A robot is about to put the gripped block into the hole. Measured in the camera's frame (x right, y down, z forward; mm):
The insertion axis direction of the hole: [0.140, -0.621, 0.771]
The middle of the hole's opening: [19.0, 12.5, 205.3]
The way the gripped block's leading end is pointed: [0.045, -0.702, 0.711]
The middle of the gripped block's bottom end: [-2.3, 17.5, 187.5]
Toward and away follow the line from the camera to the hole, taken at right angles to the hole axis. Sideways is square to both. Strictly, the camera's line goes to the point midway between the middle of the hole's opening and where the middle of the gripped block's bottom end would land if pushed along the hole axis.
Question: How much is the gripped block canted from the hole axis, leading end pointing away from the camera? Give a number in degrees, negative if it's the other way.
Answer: -5
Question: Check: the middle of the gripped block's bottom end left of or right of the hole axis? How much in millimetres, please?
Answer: left, 19 mm
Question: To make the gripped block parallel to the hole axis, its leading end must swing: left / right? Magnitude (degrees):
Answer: right, 6°
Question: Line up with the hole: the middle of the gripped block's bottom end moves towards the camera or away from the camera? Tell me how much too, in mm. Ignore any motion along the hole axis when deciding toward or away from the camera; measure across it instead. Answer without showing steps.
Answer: away, 6 mm
